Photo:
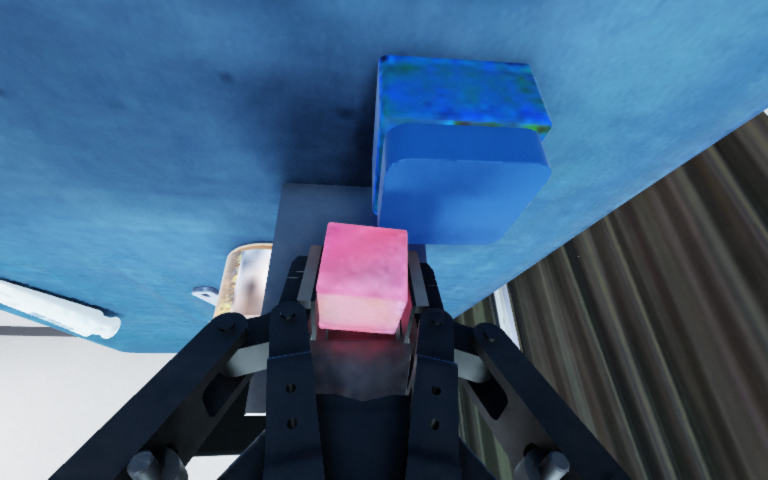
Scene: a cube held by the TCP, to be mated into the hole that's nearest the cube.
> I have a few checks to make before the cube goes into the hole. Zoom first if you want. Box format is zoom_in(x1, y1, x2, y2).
zoom_in(280, 210, 440, 370)
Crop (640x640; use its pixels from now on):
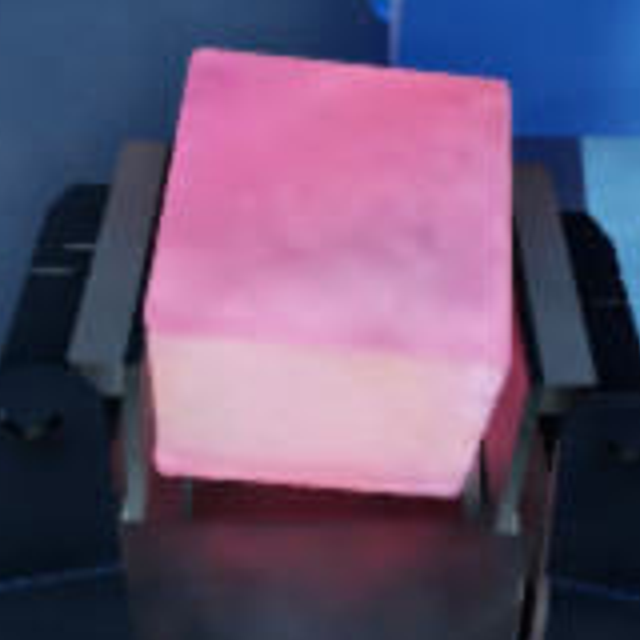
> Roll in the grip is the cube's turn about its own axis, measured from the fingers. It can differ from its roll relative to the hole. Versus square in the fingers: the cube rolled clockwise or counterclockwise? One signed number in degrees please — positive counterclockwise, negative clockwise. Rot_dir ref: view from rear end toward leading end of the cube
-3
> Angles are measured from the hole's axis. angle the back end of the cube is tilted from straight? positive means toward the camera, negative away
-8°
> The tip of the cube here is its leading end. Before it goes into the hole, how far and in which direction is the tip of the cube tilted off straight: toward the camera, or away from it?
8° toward the camera
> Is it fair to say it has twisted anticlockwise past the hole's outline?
No
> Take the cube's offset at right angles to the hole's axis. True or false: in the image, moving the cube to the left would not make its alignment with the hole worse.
False
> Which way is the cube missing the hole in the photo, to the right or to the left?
It's missing it to the left.
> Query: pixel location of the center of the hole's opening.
(334, 374)
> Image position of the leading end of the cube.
(320, 350)
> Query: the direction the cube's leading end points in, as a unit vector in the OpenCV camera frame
[-0.12, 0.59, 0.80]
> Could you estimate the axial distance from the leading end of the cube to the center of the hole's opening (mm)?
9 mm
